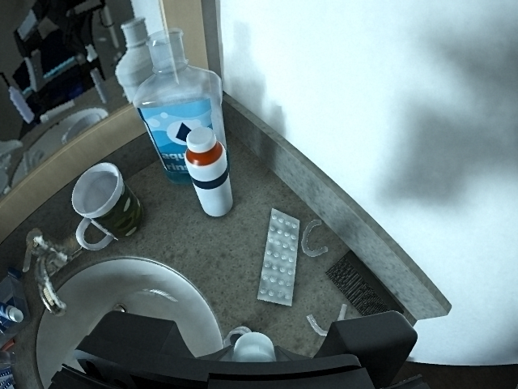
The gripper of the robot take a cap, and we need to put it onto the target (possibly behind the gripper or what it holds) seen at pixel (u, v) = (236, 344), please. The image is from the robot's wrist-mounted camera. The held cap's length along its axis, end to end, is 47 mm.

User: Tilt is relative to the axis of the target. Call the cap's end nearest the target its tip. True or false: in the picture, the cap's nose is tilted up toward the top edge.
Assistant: True
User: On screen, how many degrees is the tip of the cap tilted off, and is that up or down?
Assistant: 15°, up
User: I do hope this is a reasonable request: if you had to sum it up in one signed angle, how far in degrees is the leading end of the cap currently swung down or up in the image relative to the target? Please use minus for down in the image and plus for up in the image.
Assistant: +15°
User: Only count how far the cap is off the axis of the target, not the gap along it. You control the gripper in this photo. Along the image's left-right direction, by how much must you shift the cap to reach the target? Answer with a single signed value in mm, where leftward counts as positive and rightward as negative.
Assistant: +15.9 mm
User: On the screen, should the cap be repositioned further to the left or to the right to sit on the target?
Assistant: It should be repositioned further to the left.
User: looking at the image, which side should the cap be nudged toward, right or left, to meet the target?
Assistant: left
